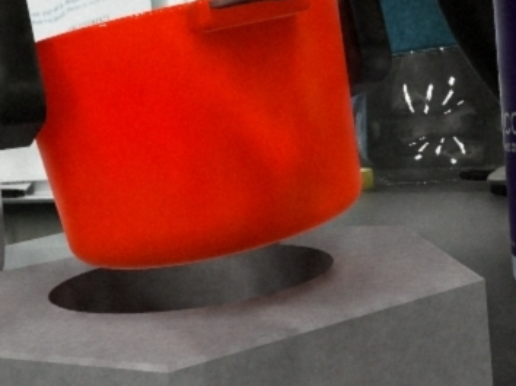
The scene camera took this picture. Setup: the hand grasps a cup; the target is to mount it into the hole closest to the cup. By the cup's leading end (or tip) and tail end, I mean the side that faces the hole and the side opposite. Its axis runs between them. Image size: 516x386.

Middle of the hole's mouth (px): [191, 273]
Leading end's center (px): [218, 225]
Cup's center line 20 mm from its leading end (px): [193, 112]
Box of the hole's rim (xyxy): [48, 244, 333, 313]
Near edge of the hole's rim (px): [192, 308]
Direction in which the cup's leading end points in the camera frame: [0.21, 0.96, 0.19]
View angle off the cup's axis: 78.4°
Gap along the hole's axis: 10.3 mm
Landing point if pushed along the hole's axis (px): [225, 283]
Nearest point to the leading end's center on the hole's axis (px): [184, 220]
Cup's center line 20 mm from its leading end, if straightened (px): [204, 109]
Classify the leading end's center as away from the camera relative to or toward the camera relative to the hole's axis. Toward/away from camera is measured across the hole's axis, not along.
Toward
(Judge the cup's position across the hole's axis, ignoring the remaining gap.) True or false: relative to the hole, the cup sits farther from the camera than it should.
False
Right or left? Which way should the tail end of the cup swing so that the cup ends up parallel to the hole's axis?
Right
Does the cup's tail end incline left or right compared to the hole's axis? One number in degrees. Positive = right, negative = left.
-5.7
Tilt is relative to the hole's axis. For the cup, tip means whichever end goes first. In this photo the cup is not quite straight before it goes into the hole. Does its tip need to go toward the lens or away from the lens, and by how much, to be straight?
Toward the lens, 3.2°
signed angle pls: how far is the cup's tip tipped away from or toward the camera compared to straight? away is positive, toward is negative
+3.2°
